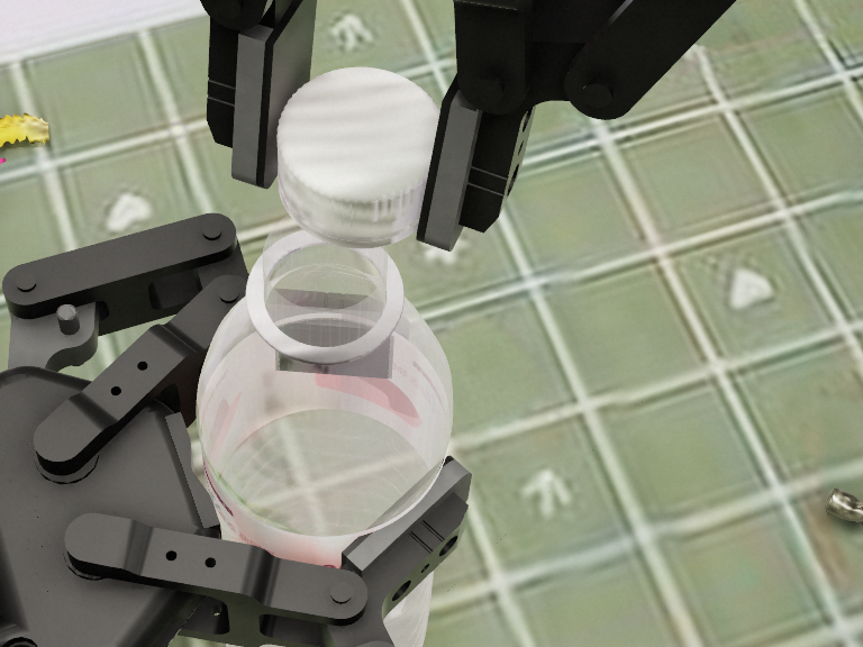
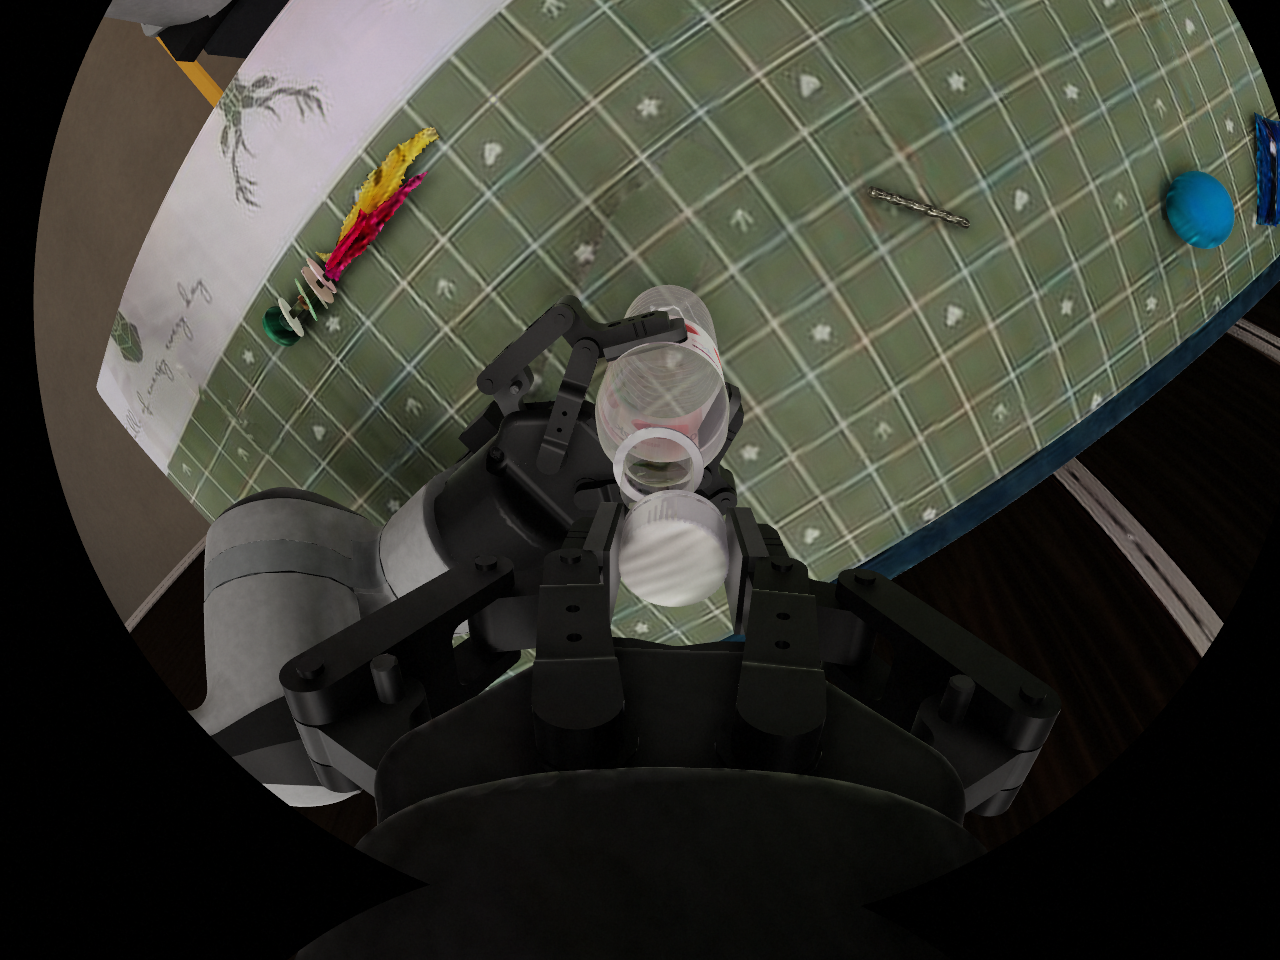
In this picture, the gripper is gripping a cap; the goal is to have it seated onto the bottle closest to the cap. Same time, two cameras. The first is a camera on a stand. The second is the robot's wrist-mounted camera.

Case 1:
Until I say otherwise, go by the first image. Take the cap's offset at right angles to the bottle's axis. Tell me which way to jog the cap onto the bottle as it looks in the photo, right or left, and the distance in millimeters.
Left, 6.5 millimeters

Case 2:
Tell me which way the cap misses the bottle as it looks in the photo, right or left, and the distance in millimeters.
Right, 6.5 millimeters

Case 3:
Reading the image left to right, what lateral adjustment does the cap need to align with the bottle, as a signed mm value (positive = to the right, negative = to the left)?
-6.5 mm
